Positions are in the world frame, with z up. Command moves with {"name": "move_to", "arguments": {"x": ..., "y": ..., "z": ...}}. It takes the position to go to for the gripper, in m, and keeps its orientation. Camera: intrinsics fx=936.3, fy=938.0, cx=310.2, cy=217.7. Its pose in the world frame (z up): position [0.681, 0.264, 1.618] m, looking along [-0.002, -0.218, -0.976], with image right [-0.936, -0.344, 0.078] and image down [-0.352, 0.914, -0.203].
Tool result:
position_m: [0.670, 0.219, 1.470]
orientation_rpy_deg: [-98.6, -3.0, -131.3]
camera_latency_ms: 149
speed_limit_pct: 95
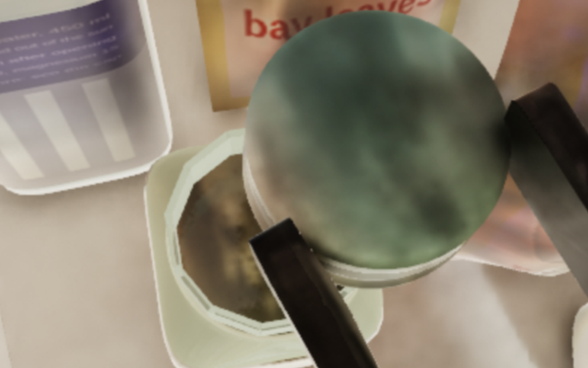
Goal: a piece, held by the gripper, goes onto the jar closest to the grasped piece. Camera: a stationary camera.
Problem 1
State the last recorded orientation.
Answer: [-98.6, -3.0, -131.3]
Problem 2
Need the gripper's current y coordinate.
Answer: 0.219 m
